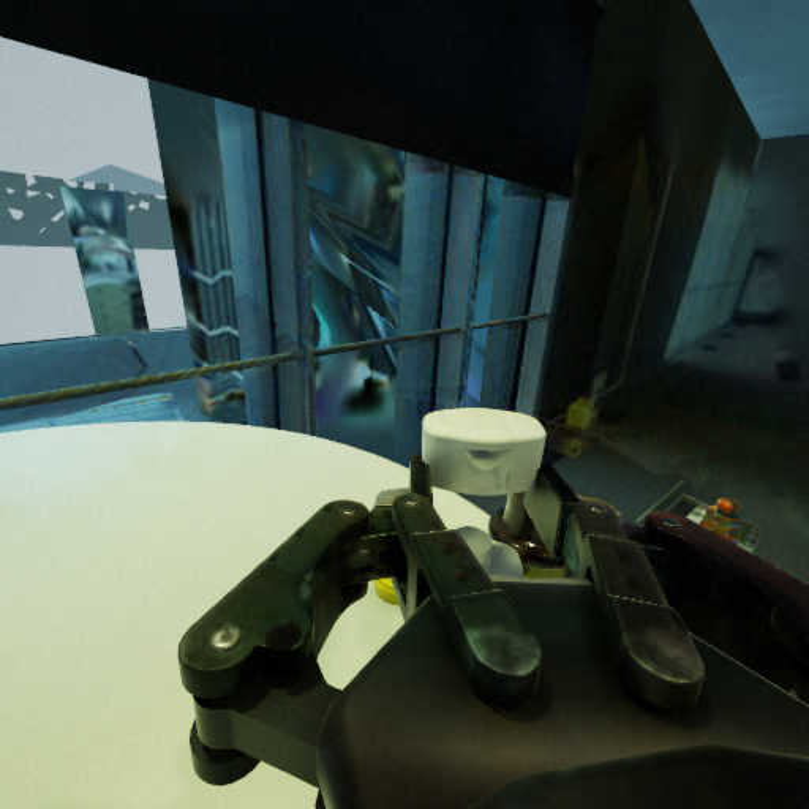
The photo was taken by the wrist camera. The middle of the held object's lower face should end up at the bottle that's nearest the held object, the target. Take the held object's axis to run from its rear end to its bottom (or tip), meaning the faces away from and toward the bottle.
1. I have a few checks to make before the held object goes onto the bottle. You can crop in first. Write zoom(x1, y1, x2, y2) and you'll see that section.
zoom(380, 400, 560, 580)
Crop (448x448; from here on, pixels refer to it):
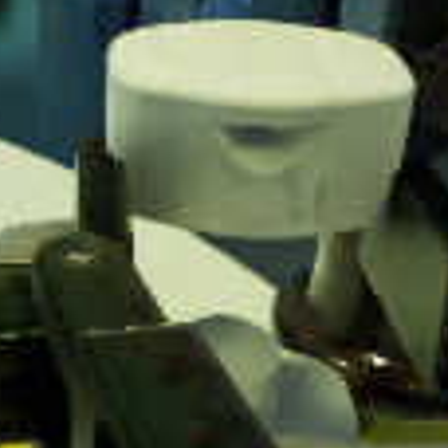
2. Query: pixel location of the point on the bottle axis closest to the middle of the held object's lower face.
[244, 186]
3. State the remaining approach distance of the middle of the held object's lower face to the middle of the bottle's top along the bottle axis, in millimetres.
32.0 mm
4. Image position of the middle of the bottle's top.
[228, 346]
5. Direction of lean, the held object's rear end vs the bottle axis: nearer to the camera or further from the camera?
nearer
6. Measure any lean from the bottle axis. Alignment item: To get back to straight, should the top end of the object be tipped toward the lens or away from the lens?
The top end should be tipped 2° away from the lens.
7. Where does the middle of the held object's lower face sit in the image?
[244, 184]
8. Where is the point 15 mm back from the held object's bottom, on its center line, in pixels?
[253, 103]
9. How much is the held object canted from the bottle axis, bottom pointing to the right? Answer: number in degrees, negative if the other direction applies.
0
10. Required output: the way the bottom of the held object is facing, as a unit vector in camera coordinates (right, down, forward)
[-0.02, 0.92, 0.38]
